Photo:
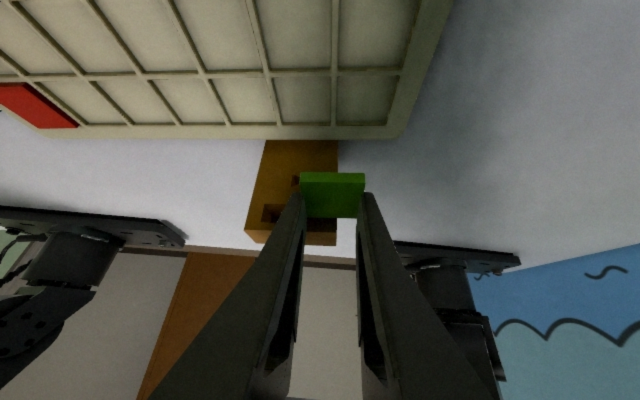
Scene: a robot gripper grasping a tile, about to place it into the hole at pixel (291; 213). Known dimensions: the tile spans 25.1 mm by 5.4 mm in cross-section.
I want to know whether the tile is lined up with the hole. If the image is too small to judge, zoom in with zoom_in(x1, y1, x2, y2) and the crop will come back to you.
zoom_in(250, 30, 520, 300)
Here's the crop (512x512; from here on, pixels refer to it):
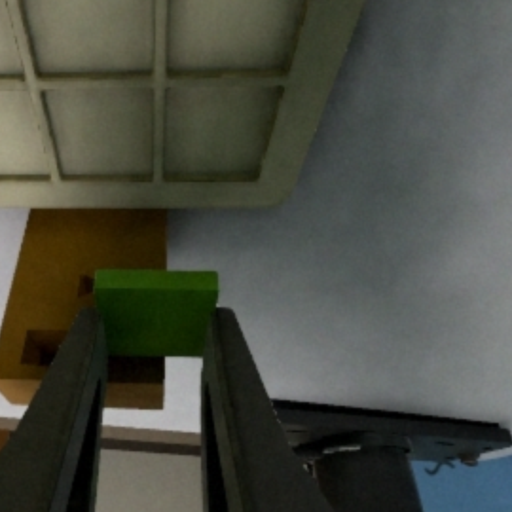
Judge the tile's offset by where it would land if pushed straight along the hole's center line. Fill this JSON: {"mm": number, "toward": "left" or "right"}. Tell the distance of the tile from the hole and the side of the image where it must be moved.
{"mm": 19, "toward": "left"}
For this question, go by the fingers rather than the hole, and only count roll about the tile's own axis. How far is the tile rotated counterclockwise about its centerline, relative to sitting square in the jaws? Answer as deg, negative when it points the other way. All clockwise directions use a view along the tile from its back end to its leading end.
1
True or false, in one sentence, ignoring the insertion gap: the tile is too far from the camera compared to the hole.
False, it is not too far from the camera.
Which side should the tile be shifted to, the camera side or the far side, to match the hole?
The far side, 6 mm.
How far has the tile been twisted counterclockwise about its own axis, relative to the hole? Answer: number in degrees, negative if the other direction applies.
1
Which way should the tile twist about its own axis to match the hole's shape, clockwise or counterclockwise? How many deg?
1° clockwise
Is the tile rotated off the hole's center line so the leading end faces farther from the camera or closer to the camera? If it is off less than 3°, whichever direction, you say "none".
Closer
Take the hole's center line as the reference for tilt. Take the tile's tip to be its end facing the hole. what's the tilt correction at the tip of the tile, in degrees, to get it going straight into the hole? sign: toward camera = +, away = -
-7°
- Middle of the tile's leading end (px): [154, 347]
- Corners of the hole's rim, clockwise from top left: [27, 329], [137, 331], [135, 368], [19, 364]
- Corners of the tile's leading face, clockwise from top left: [105, 337], [204, 340], [205, 358], [103, 355]
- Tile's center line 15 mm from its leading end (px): [155, 310]
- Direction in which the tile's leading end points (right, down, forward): [0.03, 0.60, 0.80]
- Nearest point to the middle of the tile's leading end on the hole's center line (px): [76, 341]
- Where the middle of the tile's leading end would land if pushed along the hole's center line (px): [154, 354]
